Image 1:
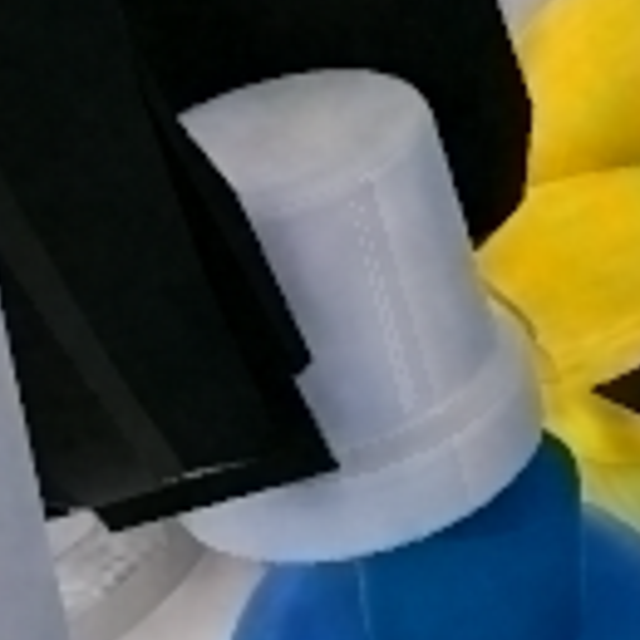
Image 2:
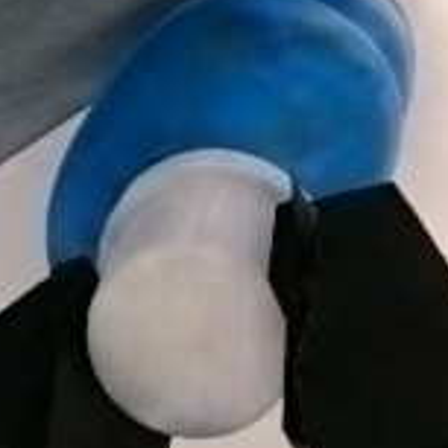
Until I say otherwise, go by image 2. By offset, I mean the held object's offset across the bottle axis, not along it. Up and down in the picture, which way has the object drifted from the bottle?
Down
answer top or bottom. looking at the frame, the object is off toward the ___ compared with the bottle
bottom
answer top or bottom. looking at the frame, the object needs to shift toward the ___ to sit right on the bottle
top
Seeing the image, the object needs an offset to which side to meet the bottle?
The left
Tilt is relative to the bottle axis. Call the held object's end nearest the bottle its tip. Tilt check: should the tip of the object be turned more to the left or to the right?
right
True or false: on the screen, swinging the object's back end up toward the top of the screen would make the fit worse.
False
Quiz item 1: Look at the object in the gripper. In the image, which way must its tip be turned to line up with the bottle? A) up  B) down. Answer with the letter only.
B
